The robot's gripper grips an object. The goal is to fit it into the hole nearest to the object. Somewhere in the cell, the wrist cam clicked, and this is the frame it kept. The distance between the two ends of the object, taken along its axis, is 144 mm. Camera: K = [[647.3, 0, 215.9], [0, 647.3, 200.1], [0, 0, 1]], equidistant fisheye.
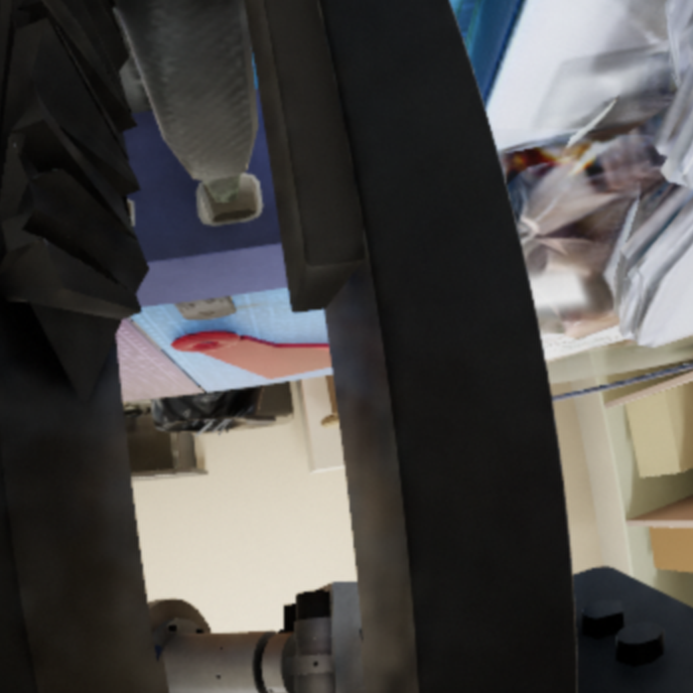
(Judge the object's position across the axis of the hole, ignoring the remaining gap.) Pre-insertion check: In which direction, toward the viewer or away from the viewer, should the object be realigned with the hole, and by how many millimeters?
Away from the viewer, 8.2 mm
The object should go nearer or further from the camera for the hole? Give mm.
Further, 8.2 mm.
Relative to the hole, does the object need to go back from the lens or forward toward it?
Back from the lens, 8.2 mm.
